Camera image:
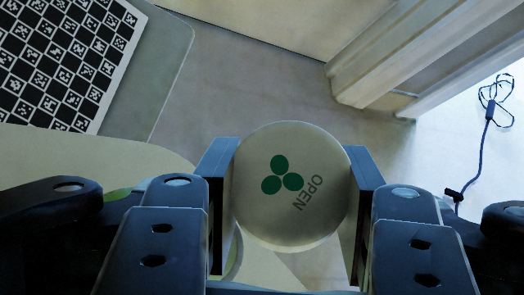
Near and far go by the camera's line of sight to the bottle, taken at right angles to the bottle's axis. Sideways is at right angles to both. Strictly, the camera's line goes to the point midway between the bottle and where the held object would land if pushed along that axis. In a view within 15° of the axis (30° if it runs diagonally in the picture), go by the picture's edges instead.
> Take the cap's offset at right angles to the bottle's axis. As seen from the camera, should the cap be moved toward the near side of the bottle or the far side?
near

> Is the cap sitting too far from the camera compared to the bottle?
Yes

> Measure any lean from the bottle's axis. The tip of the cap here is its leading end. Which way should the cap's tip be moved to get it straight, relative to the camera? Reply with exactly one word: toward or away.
toward

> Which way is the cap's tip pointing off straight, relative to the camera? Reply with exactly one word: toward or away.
away
